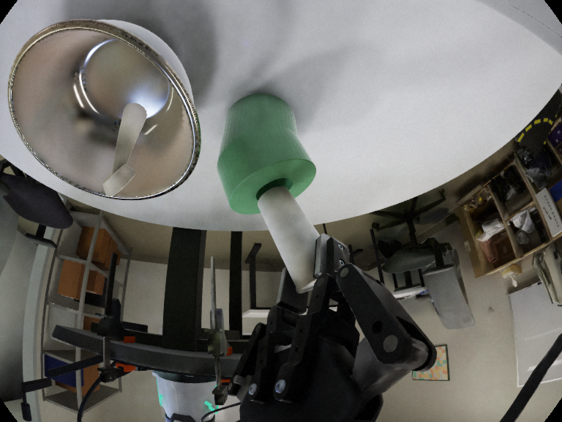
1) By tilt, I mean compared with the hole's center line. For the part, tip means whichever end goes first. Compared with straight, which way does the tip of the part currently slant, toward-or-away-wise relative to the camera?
Away from the camera
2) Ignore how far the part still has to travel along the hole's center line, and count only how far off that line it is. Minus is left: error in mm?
-3.8 mm
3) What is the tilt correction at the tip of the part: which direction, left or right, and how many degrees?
Right, 4°
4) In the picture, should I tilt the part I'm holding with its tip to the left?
No
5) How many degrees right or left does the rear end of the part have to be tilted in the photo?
4° left.
